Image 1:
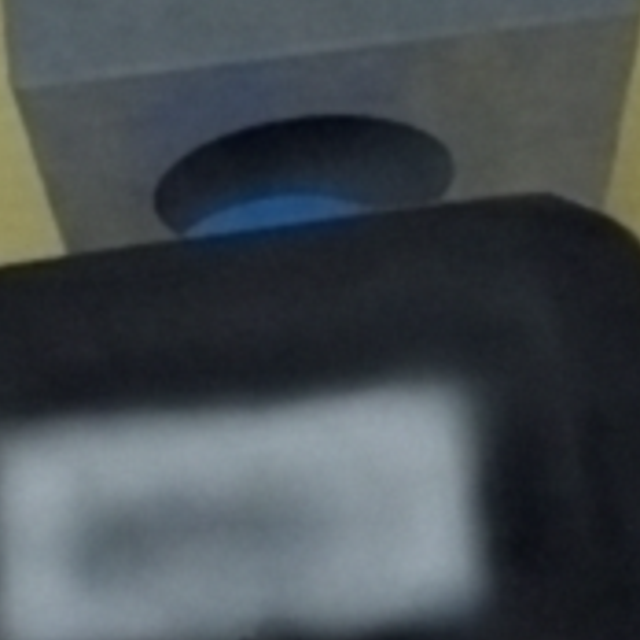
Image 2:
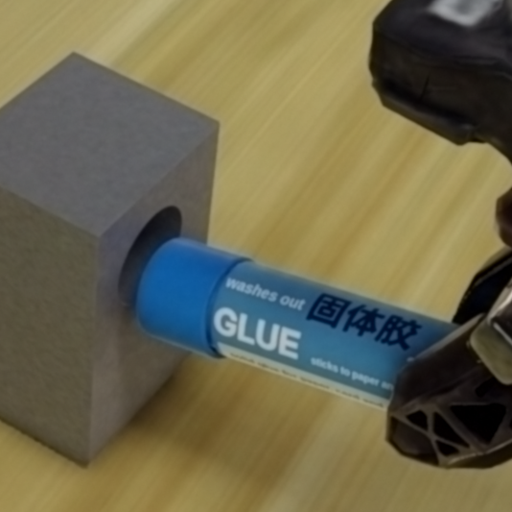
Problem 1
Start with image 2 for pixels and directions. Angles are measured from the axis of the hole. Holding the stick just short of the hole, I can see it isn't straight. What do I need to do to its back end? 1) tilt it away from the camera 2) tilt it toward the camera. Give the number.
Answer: 1
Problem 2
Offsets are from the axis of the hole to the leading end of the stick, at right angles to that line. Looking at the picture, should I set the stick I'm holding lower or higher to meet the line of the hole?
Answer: higher
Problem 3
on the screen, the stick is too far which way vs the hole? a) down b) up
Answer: a
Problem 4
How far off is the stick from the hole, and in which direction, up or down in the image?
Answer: 5.1 mm down
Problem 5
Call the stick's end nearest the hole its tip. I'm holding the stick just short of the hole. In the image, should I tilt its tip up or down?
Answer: Up
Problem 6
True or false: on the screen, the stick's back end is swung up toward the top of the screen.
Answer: True
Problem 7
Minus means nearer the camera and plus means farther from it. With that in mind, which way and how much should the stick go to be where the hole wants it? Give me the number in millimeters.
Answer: -2.4 mm
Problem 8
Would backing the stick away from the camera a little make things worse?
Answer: Yes
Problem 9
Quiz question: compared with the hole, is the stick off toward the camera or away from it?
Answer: Away from it
